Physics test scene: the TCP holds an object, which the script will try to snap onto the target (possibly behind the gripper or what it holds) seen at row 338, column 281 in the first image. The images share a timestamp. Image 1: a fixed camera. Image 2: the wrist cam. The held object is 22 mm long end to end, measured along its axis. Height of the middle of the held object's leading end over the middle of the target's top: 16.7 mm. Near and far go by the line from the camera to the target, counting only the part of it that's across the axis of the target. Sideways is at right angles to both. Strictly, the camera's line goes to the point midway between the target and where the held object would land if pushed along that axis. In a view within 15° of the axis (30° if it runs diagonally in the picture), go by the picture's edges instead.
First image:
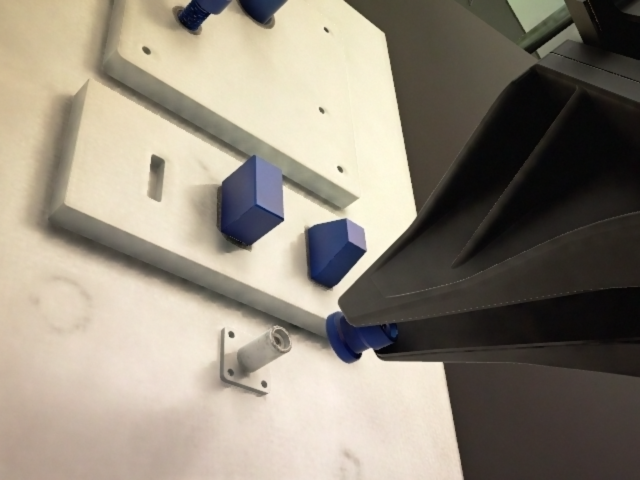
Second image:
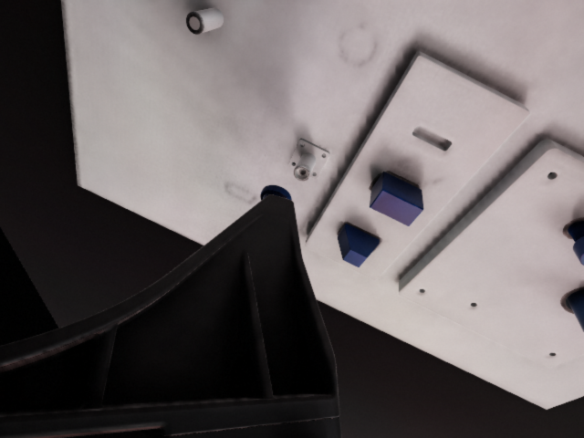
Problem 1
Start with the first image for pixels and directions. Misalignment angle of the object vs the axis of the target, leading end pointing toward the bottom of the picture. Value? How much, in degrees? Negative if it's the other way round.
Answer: -5.5
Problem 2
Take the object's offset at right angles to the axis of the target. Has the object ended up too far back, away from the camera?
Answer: Yes
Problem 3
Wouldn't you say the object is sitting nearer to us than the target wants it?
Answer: No
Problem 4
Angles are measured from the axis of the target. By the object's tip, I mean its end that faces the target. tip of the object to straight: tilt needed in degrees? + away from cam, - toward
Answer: +14.6°
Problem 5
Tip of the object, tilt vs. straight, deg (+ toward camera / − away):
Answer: 14.6°
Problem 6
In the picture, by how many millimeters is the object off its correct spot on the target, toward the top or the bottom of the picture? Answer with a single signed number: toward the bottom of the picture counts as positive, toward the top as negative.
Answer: +8.1 mm
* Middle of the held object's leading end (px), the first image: (338, 339)
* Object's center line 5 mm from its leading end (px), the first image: (354, 332)
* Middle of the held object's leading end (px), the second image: (277, 195)
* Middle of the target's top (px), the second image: (301, 173)
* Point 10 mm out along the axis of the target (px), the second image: (296, 184)
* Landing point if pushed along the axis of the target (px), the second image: (286, 177)
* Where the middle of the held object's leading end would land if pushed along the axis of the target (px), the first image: (297, 363)
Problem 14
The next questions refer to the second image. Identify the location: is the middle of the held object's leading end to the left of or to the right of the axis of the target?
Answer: Left
